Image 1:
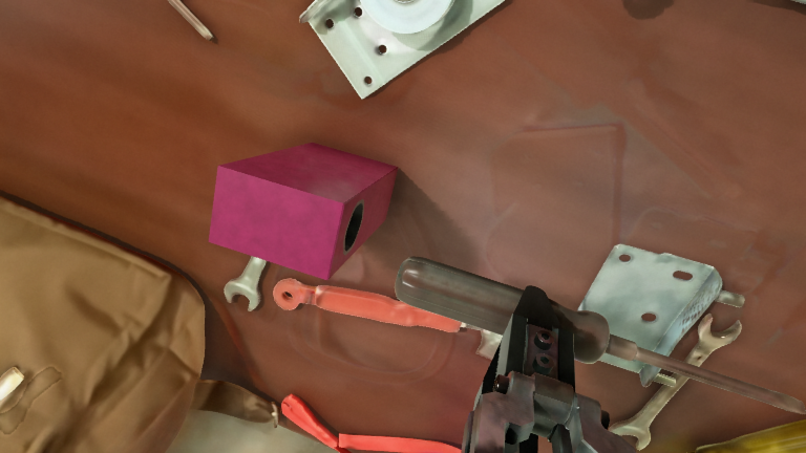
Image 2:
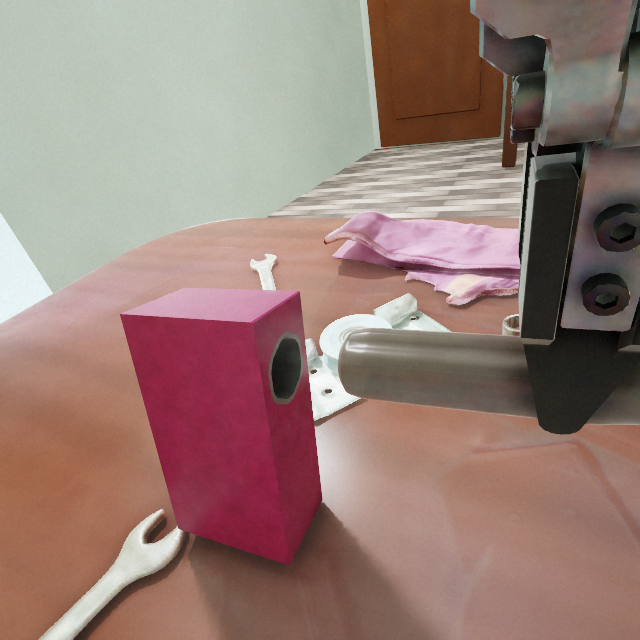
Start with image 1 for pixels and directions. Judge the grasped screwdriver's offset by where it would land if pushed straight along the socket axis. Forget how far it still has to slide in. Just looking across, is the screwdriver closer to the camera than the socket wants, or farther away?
closer

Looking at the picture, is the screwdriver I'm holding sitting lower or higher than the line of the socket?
lower
